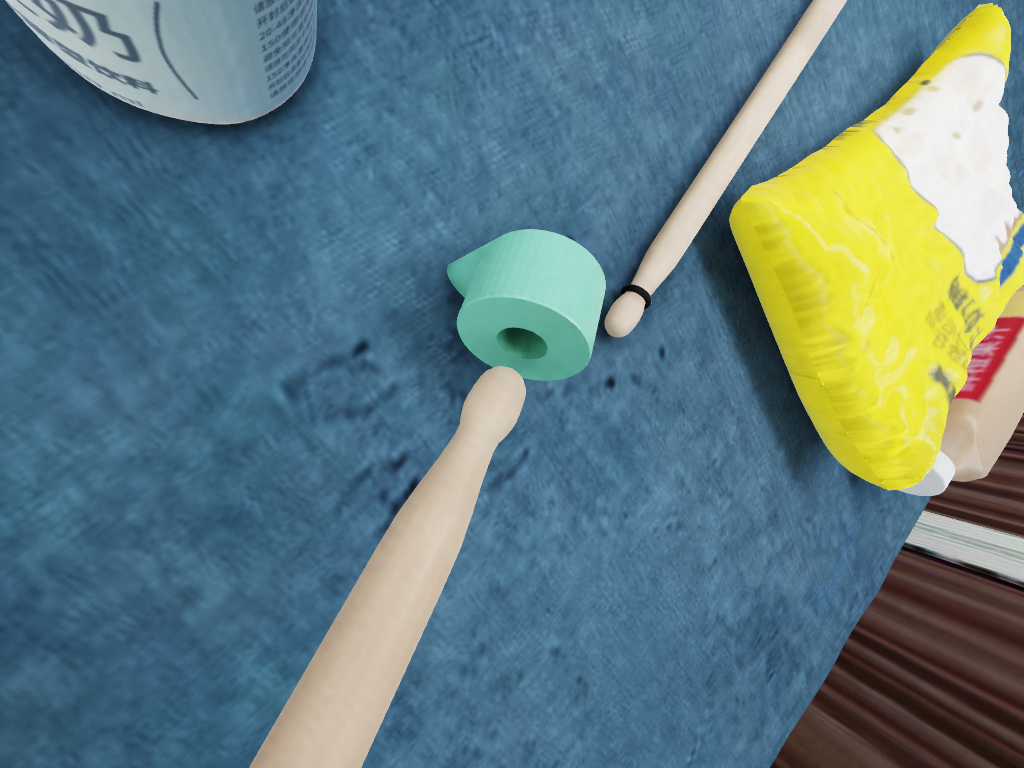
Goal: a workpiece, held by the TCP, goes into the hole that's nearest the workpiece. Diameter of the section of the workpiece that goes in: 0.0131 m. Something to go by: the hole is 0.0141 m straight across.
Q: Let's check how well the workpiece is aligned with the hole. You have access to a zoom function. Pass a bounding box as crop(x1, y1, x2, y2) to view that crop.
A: crop(350, 250, 650, 550)
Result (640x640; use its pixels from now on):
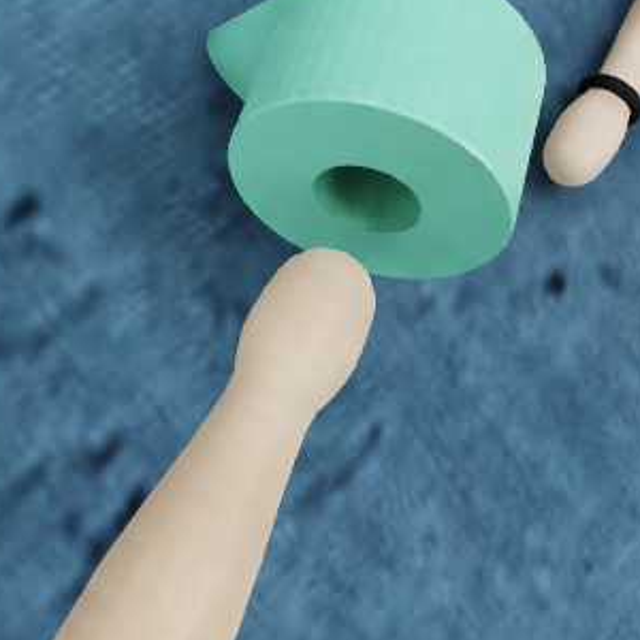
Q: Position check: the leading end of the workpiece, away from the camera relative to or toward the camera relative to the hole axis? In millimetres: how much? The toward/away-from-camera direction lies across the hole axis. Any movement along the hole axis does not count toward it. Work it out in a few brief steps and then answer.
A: Leading end at x=341, y=263, hole at x=366, y=200
Gap along the axis ≈ 10.6 mm
Pushed straight in, it lands at x=364, y=192
Its miss has a component of 7.2 px toward the camera
Scale that way ≈ 4.42 px/mm
Offset = 7.2 / 4.42 = 1.6 mm
=> Toward, 1.6 mm
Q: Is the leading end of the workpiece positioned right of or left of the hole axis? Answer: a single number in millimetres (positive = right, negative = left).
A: -0.6
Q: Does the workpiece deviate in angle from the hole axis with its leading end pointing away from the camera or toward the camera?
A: Away
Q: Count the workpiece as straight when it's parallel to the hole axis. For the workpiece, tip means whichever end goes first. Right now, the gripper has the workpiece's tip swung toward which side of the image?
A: Right
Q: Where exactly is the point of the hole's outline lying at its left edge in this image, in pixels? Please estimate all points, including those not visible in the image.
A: x=313, y=183
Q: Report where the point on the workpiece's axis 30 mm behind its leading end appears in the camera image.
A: x=230, y=477
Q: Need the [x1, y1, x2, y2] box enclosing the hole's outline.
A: [313, 165, 421, 233]
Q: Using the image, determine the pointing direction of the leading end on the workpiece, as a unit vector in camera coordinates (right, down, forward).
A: [0.37, -0.73, 0.58]
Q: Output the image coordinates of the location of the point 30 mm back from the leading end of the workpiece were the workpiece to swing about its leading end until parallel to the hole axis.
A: x=264, y=504
